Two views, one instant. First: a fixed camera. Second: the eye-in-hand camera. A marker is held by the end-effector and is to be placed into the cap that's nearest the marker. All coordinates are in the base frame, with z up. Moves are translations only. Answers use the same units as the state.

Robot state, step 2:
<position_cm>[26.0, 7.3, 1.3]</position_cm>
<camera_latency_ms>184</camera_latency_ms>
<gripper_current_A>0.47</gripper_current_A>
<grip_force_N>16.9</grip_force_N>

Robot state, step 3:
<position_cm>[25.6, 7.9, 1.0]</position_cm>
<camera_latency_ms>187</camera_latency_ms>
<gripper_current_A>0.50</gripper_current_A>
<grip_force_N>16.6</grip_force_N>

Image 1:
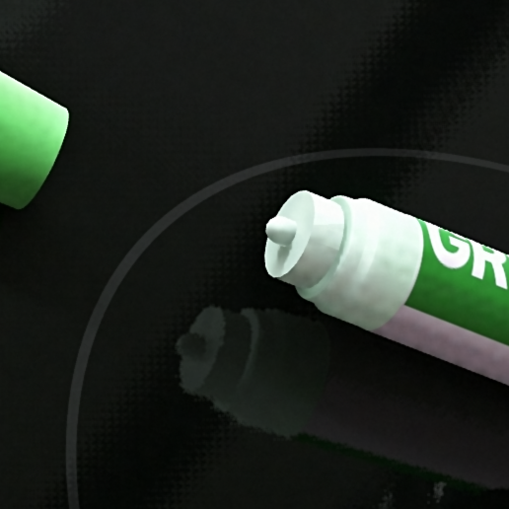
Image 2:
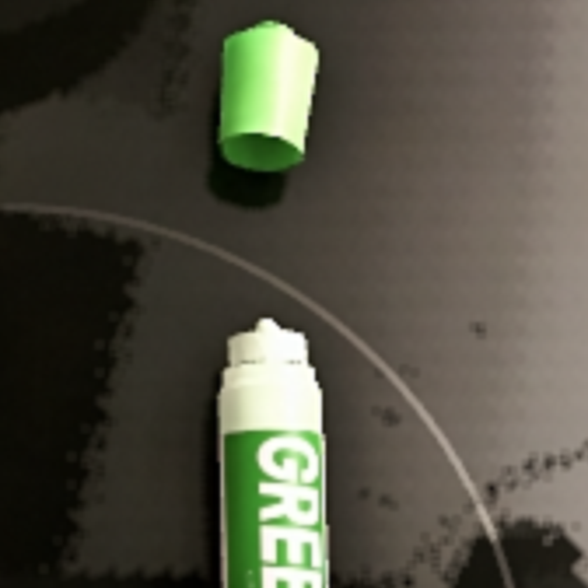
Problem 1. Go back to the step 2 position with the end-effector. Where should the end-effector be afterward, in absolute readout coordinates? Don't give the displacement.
[26.0, 7.3, 1.3]
